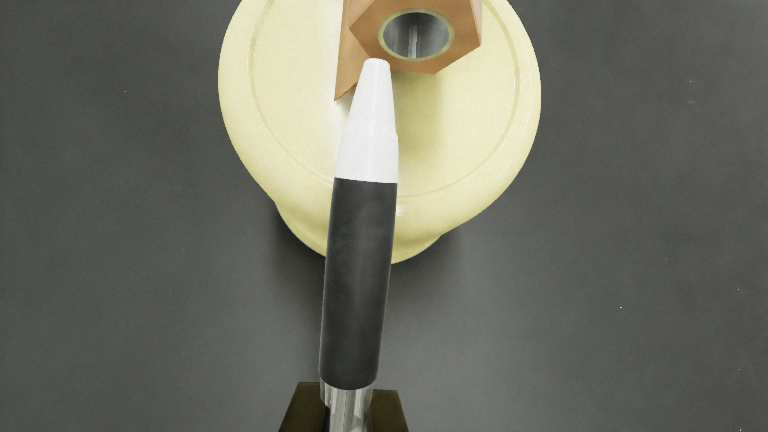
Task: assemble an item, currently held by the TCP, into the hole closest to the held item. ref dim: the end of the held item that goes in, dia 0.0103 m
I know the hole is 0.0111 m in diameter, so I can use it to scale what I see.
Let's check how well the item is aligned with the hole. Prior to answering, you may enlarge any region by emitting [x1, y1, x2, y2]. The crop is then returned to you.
[190, 0, 580, 390]
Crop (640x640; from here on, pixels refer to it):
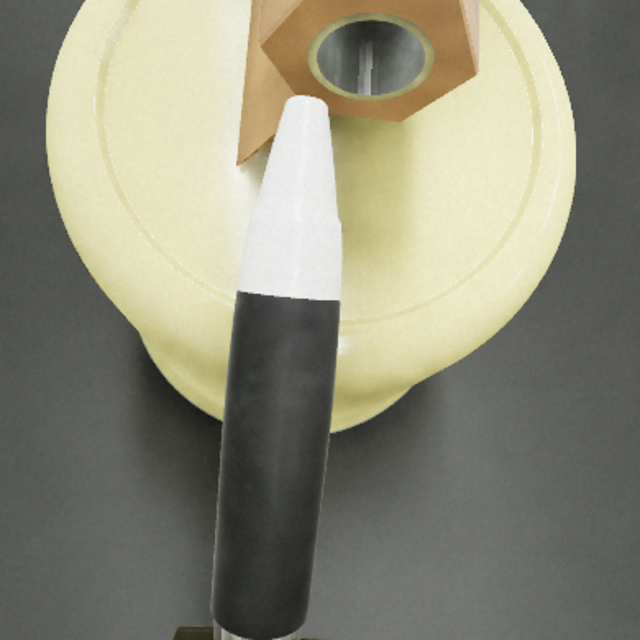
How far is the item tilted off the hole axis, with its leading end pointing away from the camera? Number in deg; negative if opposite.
-18
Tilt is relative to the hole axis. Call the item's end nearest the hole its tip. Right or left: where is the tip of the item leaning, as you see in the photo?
right
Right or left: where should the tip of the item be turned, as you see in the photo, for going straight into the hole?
left
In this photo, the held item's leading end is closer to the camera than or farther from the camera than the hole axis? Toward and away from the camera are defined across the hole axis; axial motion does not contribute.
Closer
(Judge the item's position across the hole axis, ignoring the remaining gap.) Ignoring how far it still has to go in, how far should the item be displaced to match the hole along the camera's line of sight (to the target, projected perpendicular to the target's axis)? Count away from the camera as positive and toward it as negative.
+2.7 mm
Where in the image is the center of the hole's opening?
(370, 61)
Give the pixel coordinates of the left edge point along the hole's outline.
(316, 58)
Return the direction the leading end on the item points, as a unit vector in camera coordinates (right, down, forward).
[0.10, -0.99, -0.14]
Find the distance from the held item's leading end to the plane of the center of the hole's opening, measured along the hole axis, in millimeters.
6.9 mm
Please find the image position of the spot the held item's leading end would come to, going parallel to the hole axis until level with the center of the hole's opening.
(311, 38)
